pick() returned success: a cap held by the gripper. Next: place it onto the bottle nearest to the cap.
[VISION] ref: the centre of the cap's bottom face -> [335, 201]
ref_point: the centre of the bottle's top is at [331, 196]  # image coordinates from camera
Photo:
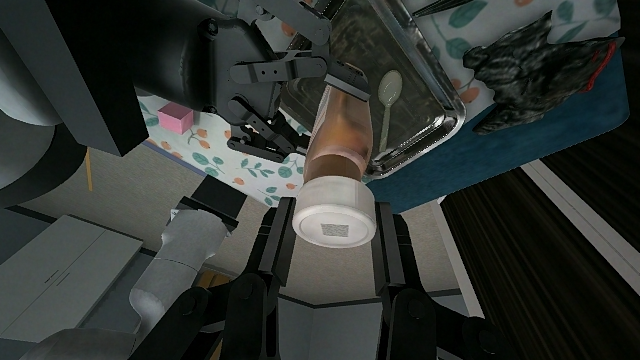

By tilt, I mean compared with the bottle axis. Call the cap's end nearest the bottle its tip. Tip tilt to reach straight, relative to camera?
2° away from the camera.
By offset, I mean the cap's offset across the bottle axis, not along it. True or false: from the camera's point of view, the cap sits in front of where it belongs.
True
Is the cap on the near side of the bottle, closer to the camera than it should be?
Yes
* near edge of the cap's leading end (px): [338, 175]
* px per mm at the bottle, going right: 1.6
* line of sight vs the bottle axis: 51 degrees
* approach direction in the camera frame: [0.12, -0.71, 0.69]
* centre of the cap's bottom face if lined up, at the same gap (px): [330, 209]
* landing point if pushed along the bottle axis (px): [336, 188]
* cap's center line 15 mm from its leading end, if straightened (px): [333, 225]
